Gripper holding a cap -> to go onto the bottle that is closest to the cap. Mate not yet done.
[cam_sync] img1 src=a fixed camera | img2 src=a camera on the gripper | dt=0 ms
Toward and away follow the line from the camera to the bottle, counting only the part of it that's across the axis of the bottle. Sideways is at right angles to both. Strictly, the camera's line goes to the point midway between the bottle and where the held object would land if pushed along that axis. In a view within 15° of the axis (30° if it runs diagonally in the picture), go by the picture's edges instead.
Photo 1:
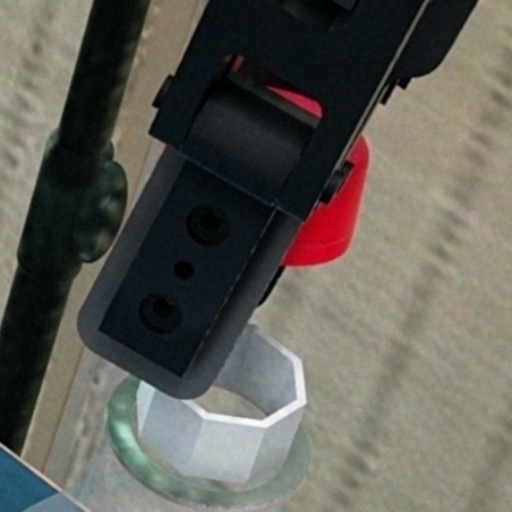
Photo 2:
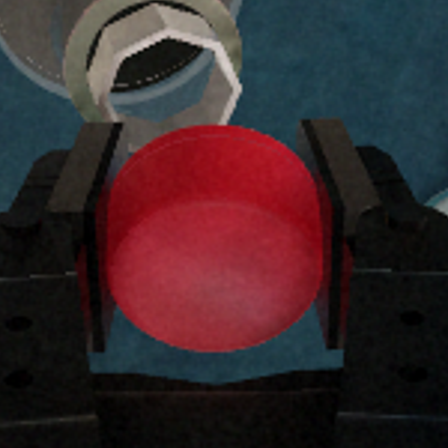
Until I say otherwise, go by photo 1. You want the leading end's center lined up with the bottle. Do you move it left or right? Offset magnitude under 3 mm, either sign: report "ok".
Right
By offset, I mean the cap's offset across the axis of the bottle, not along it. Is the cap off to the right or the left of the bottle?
It's off to the left.
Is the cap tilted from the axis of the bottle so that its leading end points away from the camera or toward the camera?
Toward
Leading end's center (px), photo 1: (249, 217)
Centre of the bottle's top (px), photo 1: (230, 370)
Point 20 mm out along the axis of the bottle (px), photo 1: (264, 274)
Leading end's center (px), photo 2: (213, 211)
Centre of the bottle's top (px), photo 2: (169, 96)
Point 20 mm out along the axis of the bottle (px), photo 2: (196, 153)
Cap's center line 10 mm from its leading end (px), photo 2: (214, 255)
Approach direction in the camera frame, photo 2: [-0.24, -0.39, 0.89]
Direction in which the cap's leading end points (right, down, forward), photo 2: [-0.01, -0.48, 0.88]
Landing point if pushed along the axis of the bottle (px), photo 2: (172, 121)
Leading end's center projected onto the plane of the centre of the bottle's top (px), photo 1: (201, 359)
